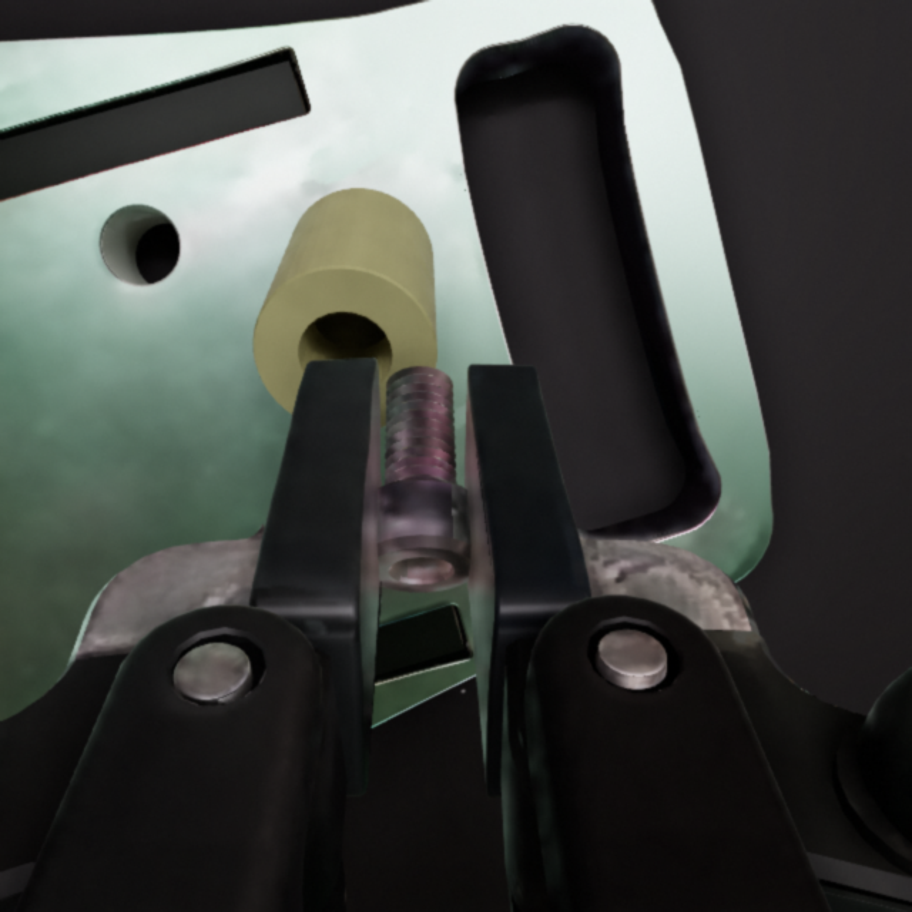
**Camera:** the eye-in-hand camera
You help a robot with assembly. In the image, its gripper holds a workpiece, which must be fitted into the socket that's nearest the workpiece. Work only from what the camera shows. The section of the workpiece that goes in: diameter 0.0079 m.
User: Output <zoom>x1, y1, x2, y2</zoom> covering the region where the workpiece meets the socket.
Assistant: <zoom>220, 250, 690, 720</zoom>
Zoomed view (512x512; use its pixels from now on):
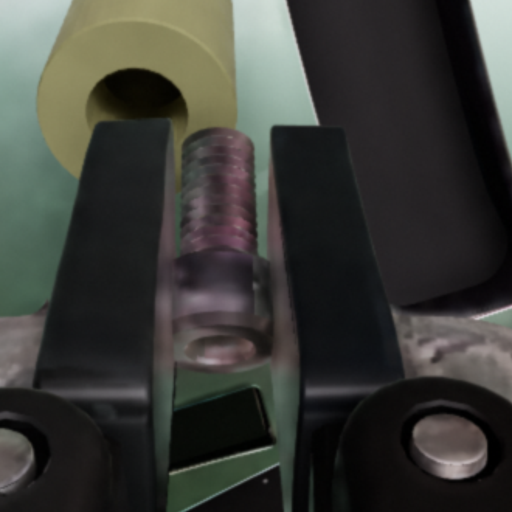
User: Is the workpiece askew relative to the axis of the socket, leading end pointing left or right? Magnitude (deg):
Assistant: Left, 3°
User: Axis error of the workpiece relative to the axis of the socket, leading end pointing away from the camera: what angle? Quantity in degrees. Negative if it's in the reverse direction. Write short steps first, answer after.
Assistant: If it were straight, the workpiece would be seen about 28° from end-on
It's seen about 53° from end-on
Its back end leans 53 - 28 = 25° away from the camera, so its leading end points towards the camera
=> -25
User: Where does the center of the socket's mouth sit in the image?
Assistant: [137, 115]
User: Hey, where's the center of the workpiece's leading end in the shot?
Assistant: [218, 150]
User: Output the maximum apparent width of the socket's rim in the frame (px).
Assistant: 104 px
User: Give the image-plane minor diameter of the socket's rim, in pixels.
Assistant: 92 px
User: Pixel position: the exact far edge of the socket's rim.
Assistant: [134, 160]
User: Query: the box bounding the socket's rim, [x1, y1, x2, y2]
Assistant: [85, 67, 188, 160]
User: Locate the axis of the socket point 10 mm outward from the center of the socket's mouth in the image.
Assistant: [129, 157]
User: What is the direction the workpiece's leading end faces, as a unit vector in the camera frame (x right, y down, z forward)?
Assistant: [-0.03, -0.85, 0.53]
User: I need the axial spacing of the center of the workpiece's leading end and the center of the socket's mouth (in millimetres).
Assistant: 8.0 mm
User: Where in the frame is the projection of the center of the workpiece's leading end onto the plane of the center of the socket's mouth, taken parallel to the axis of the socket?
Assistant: [218, 117]
